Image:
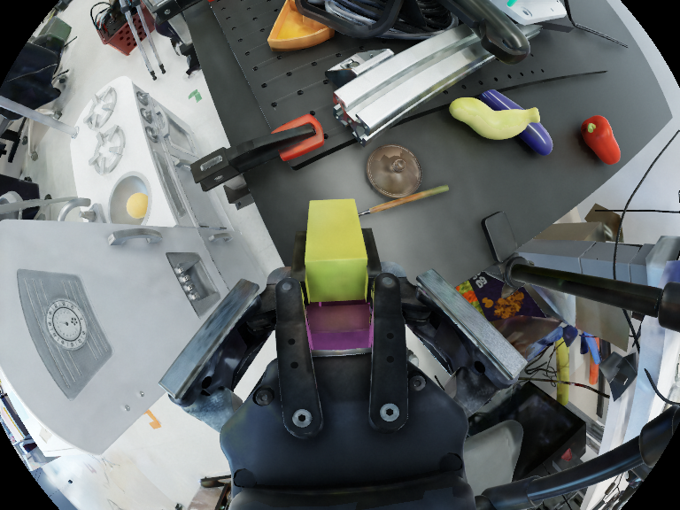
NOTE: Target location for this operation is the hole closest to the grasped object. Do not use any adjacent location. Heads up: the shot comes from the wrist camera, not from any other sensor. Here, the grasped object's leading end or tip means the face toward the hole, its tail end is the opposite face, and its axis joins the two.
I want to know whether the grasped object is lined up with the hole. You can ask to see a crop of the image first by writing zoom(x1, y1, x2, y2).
zoom(270, 190, 420, 340)
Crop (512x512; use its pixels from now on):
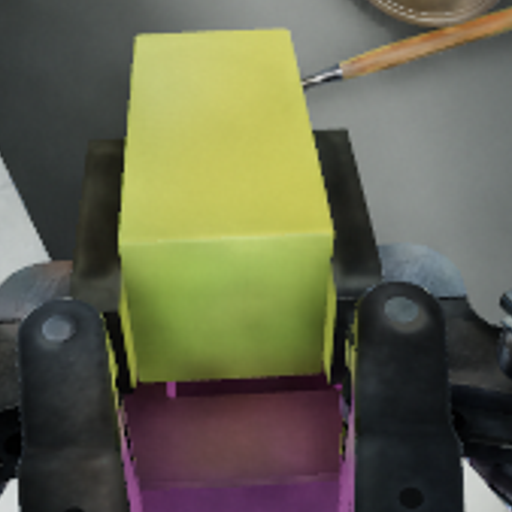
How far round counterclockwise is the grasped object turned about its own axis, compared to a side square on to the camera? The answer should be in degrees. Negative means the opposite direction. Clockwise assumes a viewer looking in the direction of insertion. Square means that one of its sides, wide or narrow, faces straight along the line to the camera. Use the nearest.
1.1
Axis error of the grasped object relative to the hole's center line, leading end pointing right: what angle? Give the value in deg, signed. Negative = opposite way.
-0.4
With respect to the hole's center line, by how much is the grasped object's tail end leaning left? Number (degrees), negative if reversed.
-0.4
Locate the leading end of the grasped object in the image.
[222, 253]
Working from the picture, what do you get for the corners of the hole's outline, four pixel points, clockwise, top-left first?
[172, 189], [312, 183], [354, 388], [166, 397]
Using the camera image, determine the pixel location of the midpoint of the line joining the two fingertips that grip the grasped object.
[220, 179]
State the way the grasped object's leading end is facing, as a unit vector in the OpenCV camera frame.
[0.01, 0.77, 0.64]
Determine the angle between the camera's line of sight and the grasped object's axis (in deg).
48.5
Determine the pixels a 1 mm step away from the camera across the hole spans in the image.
3.3
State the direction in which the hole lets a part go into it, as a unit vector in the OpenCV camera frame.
[0.02, 0.82, 0.57]
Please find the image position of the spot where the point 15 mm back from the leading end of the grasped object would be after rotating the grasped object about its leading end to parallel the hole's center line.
[220, 183]
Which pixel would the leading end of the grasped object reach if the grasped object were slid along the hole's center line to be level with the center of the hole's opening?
[223, 277]
